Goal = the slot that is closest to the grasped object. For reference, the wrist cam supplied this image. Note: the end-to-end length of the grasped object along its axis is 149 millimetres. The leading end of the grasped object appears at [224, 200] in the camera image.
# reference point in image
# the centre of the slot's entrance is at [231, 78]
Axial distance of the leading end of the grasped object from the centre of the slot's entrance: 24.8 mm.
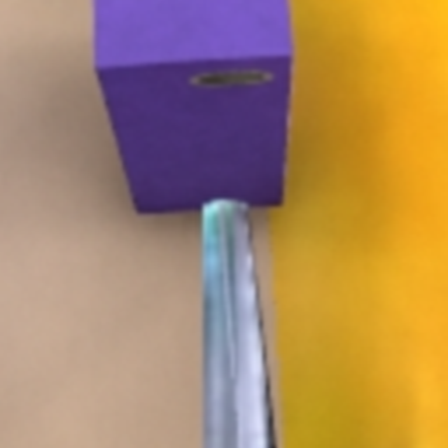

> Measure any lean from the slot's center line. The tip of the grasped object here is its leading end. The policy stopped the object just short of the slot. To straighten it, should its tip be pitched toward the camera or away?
Its tip should be pitched away from the camera.

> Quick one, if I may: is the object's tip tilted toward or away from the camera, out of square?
Toward

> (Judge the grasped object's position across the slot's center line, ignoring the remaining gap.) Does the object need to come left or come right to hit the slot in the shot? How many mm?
Right, 2.7 mm
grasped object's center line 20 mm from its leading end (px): [231, 310]
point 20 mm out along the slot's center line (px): [238, 174]
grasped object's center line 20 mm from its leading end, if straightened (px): [231, 307]
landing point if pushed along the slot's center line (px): [217, 79]
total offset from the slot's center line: 2.7 mm
